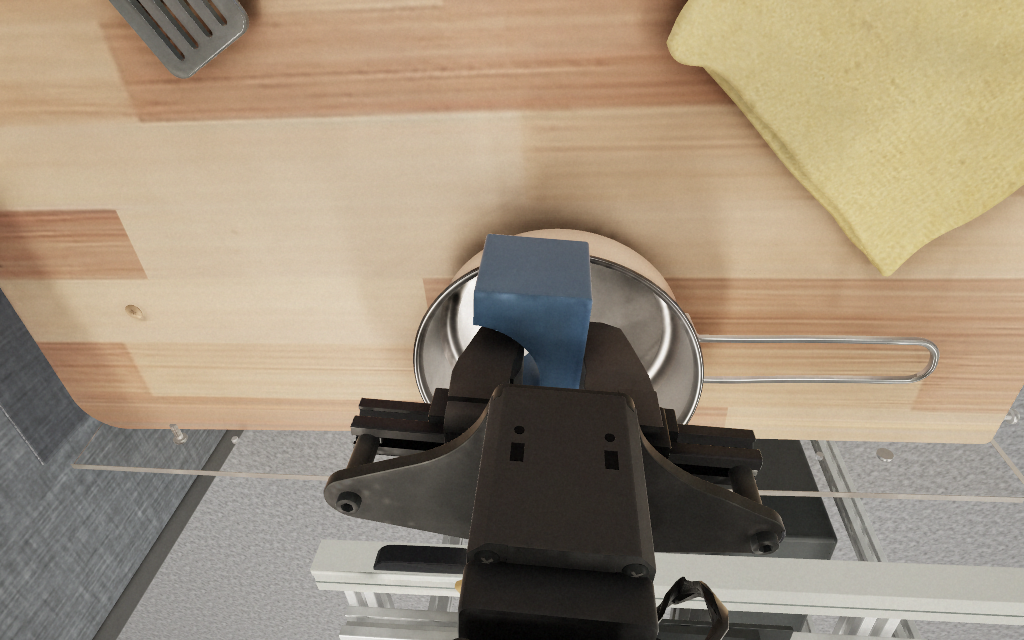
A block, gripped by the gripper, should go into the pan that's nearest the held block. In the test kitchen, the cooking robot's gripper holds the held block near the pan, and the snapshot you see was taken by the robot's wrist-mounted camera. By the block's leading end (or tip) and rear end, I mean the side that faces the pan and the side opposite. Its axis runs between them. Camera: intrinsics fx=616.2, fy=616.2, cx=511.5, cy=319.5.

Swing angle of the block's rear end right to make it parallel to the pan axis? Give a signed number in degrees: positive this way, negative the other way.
-1.2
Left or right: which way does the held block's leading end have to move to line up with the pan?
Right
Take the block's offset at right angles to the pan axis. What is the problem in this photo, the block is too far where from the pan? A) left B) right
A
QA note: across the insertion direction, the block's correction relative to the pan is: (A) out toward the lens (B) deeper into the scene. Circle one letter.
B
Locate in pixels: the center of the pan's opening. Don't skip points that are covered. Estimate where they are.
(555, 378)
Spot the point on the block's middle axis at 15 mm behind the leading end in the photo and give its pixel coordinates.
(528, 351)
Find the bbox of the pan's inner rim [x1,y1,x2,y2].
[420, 259, 696, 471]
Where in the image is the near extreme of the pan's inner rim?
(567, 259)
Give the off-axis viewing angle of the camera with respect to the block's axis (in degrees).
36.9
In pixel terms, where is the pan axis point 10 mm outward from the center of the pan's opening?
(554, 398)
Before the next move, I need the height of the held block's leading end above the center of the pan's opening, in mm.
1.8
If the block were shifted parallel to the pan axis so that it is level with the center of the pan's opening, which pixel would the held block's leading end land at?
(531, 318)
